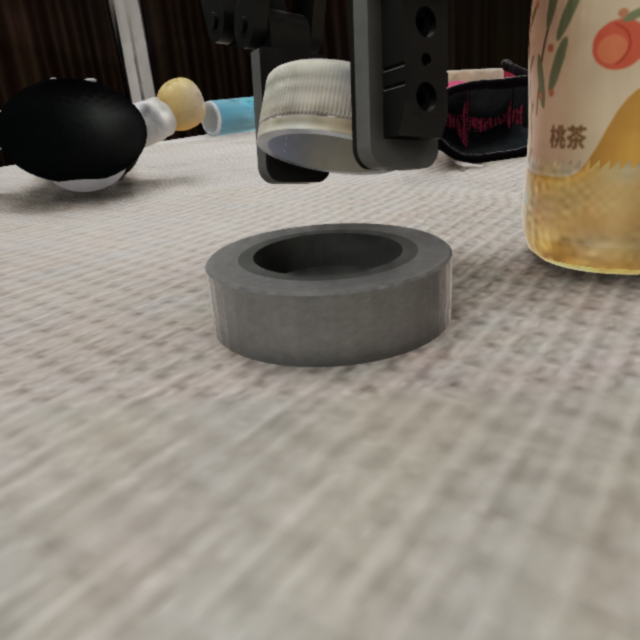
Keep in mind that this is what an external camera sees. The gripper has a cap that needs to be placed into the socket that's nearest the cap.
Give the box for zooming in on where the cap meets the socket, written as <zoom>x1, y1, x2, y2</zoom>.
<zoom>210, 30, 510, 330</zoom>
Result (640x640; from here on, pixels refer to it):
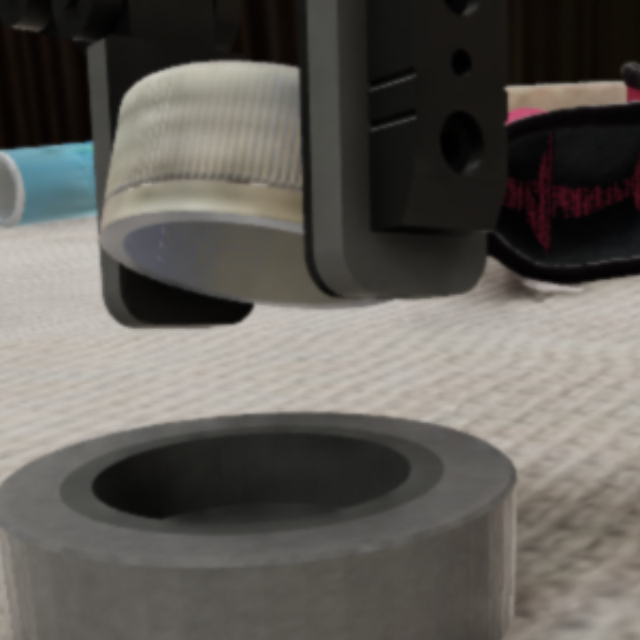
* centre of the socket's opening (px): (250, 473)
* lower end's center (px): (255, 266)
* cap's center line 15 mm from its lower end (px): (272, 149)
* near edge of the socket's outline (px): (252, 522)
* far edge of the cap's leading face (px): (245, 303)
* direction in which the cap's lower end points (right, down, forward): [-0.14, 0.99, 0.00]
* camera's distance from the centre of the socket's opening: 17.0 cm
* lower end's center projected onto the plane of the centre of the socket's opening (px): (266, 464)
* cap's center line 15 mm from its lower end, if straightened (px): (248, 140)
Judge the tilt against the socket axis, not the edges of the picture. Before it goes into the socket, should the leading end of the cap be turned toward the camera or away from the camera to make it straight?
away
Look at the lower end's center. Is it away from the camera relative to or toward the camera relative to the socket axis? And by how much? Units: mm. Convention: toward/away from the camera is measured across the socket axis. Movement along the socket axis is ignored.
away, 3.6 mm
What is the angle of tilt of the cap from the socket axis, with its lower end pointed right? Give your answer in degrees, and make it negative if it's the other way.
-11
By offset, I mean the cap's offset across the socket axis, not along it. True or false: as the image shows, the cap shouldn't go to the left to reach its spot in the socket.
False
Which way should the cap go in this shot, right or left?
It should go left.
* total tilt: 25°
